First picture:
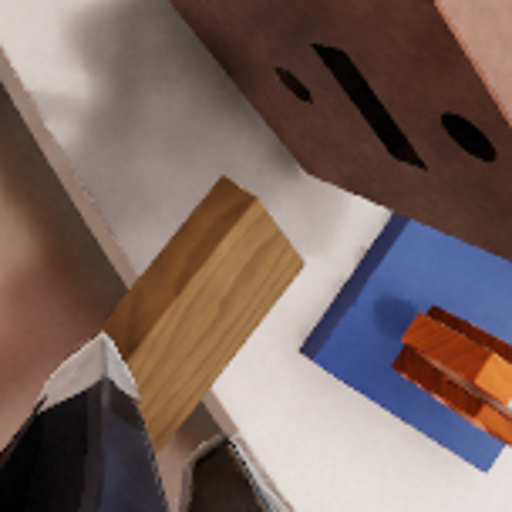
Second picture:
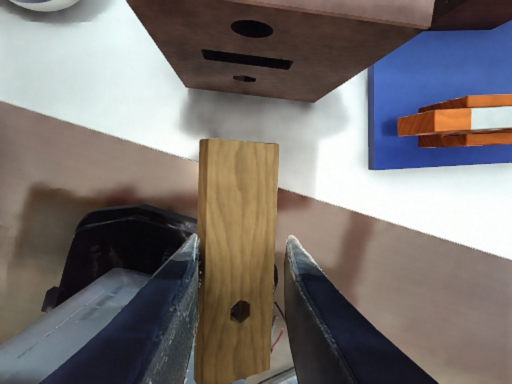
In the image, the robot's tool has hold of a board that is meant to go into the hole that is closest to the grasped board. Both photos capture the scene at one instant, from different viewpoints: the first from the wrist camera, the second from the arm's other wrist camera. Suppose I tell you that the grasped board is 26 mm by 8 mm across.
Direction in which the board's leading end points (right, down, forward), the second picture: [0.04, -1.00, -0.07]
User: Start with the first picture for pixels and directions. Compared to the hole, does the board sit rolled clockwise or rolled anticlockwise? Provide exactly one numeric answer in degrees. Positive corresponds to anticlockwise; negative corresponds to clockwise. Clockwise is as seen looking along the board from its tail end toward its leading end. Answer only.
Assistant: -26
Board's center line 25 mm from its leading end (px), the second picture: (238, 217)
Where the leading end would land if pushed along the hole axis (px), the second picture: (248, 60)
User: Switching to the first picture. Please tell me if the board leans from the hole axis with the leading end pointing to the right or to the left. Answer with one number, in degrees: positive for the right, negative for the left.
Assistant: -4
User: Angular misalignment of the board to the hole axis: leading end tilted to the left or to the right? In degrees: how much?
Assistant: Left, 4 degrees
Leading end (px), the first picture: (267, 221)
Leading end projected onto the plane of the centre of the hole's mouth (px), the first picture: (370, 109)
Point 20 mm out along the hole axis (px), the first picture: (290, 194)
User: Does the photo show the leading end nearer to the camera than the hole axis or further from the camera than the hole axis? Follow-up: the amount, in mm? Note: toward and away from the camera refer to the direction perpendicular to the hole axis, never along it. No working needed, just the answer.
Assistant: Further, 0.5 mm
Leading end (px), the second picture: (240, 141)
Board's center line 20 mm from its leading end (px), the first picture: (189, 319)
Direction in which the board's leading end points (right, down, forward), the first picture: [0.59, -0.75, 0.29]
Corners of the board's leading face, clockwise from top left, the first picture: (221, 172), (259, 197), (308, 264), (273, 242)
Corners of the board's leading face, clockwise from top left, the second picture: (198, 139), (208, 137), (280, 143), (267, 144)
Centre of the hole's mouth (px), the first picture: (370, 108)
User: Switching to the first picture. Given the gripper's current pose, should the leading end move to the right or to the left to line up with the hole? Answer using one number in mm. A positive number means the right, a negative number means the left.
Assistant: -0.2
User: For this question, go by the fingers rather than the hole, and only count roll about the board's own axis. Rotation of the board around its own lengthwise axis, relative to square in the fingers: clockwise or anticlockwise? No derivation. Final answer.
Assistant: Clockwise
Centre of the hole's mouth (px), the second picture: (247, 60)
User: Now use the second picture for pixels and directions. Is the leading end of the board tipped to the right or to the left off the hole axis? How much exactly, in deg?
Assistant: Left, 4 degrees
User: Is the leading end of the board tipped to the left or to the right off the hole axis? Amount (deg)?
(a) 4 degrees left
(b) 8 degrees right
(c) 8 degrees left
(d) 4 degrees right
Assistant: a
